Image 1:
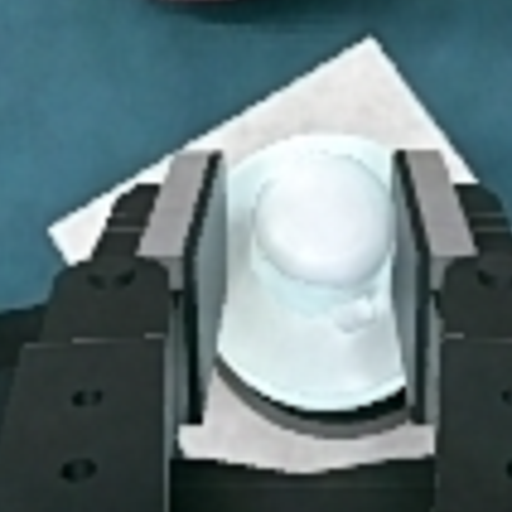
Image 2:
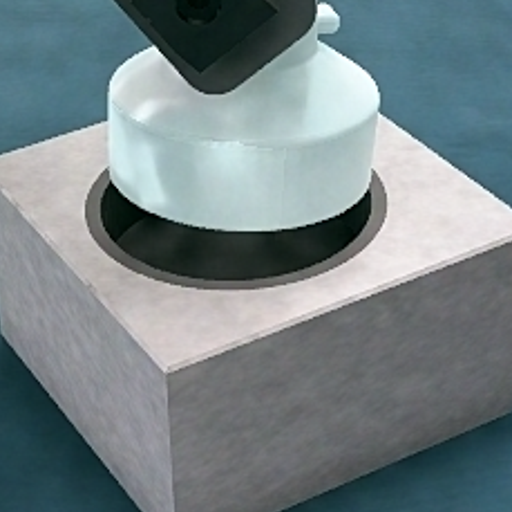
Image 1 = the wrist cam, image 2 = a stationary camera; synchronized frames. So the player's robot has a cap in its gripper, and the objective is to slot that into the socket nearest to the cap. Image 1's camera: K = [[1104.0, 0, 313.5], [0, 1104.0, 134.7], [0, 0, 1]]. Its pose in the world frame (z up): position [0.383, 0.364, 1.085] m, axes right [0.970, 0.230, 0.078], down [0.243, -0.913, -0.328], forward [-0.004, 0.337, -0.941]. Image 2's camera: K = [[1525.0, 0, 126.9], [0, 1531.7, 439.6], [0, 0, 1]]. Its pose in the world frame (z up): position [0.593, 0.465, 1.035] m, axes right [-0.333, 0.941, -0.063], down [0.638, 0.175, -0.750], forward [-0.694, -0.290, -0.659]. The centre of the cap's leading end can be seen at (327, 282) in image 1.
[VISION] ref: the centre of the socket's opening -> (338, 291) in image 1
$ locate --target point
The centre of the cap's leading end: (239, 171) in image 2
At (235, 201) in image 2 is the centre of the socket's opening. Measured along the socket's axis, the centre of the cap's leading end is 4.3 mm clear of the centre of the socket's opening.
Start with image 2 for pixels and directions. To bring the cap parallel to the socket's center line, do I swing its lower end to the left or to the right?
Right

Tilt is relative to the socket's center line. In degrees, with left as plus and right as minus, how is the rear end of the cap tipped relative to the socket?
-4°

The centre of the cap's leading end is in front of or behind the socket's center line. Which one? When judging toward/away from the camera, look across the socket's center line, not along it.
Behind

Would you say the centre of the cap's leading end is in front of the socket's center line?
No

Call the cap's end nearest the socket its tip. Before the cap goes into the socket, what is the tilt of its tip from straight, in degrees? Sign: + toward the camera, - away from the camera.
+6°
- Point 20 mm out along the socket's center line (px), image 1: (351, 265)
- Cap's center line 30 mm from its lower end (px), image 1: (324, 226)
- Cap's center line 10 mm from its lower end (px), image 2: (242, 112)
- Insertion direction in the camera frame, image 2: [0.06, 0.75, 0.66]
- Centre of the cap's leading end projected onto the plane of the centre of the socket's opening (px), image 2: (239, 193)
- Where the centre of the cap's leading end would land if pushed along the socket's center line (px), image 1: (324, 287)

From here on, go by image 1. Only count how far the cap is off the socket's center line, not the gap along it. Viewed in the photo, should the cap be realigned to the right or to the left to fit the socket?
Right

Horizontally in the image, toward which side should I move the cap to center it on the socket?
The right.

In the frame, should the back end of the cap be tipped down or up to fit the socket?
down

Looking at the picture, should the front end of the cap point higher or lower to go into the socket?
higher
